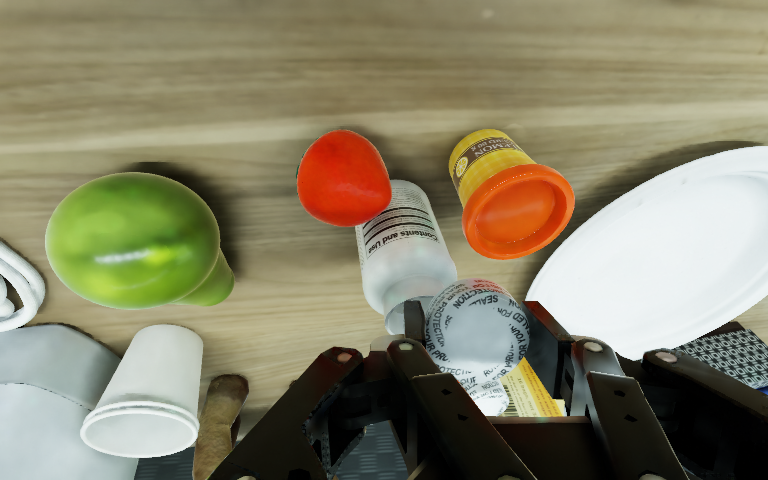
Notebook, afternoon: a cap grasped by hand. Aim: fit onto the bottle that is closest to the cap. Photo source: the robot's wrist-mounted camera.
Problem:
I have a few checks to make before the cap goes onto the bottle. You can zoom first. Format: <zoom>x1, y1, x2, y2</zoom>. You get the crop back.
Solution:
<zoom>340, 200, 580, 440</zoom>
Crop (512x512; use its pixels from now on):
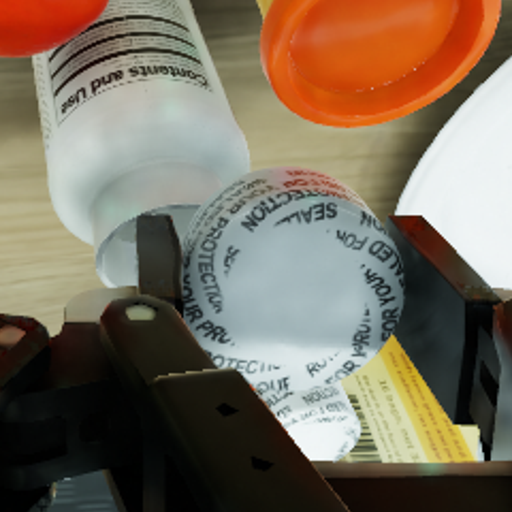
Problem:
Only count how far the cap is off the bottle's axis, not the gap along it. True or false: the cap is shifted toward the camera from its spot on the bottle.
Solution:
True
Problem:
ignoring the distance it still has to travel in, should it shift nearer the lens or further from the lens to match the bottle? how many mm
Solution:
further from the lens, 2 mm
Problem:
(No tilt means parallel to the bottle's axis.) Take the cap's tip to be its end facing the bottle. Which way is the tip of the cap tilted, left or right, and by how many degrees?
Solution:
Right, 2 degrees
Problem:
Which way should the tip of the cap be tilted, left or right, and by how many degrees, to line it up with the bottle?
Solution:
Left, 2 degrees
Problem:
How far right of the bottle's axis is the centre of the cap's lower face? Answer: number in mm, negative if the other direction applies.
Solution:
+21
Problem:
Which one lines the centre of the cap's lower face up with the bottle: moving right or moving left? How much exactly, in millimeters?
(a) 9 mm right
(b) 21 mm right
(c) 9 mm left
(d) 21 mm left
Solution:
d
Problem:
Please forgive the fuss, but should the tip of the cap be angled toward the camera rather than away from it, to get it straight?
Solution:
Yes
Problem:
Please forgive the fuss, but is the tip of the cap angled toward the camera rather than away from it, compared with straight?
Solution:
No
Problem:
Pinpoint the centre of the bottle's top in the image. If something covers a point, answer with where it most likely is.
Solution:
[170, 254]
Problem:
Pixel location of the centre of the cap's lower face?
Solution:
[280, 254]
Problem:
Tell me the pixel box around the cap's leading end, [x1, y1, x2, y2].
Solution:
[183, 164, 378, 339]
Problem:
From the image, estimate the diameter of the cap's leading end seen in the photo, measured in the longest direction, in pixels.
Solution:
197 px
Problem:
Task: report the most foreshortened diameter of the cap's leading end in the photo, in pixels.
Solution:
174 px
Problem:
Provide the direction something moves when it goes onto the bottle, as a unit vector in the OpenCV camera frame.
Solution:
[-0.14, -0.65, 0.75]
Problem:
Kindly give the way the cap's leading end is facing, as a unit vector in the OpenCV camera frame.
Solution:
[0.04, -0.27, 0.96]
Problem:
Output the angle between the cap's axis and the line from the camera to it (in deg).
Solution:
28°
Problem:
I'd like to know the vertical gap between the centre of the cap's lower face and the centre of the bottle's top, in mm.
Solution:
9 mm
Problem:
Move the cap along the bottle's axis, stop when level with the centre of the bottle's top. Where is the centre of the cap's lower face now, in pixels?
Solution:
[266, 220]
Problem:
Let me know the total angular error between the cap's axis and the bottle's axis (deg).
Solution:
27°
